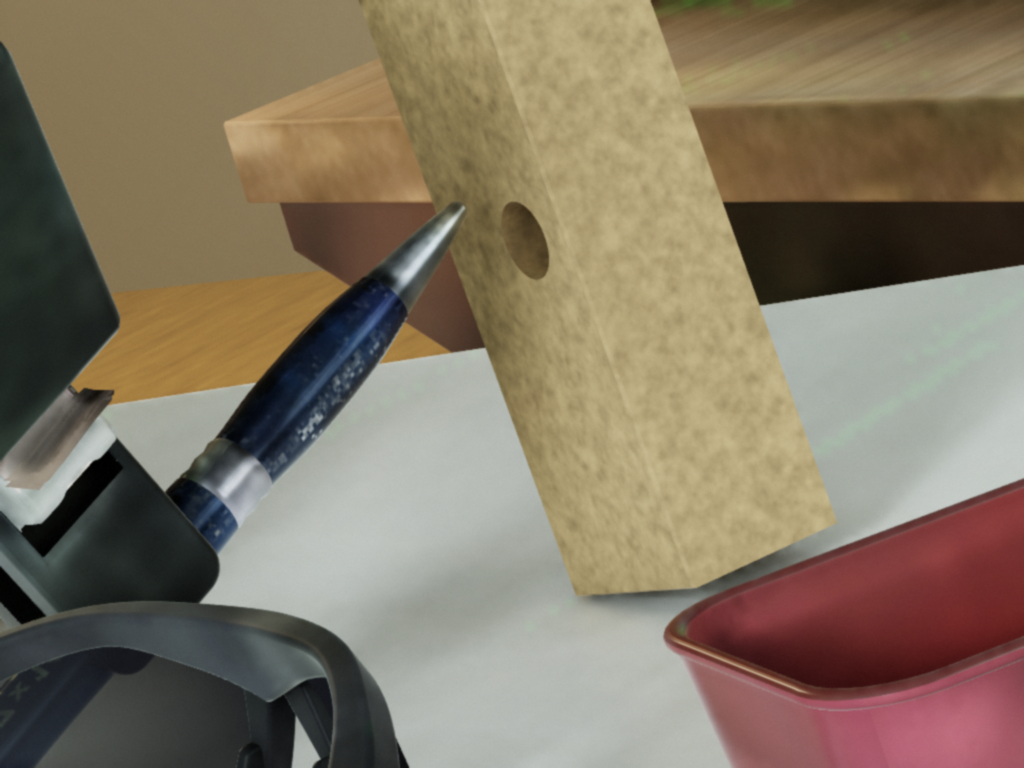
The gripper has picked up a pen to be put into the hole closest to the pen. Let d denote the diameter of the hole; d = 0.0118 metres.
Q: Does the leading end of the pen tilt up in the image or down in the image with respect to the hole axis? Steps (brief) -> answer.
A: Leading end at [461, 206]
50 mm back along its center line: [248, 456]
If it were straight, that would be at [160, 324]
The difference has a component of 155.0 px down in the image
At about 7.3 px/mm, that's 155.0 / 7.3 = 21.2 mm
Its rear end leans asin(21.2 / 50) = 25° that way, so its leading end points up in the image
Answer: Up
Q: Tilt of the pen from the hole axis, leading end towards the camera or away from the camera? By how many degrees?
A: 0°
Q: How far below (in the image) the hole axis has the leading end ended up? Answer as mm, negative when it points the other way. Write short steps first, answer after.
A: Leading end at [461, 206], hole at [525, 240]
Gap along the axis ≈ 6.1 mm
Pushed straight in, it lands at [496, 192]
Its miss has a component of 55.3 px up in the image
Scale that way ≈ 7.0 px/mm
Offset = 55.3 / 7.0 = 7.9 mm
Answer: -7.9
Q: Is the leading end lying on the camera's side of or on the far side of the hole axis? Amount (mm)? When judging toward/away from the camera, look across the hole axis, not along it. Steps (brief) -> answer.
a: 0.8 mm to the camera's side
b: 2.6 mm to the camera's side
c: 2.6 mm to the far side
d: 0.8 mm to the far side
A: Leading end at [461, 206], hole at [525, 240]
Gap along the axis ≈ 6.1 mm
Pushed straight in, it lands at [496, 192]
Its miss has a component of 8.6 px away from the camera
Scale that way ≈ 3.32 px/mm
Offset = 8.6 / 3.32 = 2.6 mm
Answer: c
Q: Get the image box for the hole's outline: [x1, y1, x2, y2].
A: [501, 201, 549, 279]
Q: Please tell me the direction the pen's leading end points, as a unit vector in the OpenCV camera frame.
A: [0.58, -0.71, 0.40]
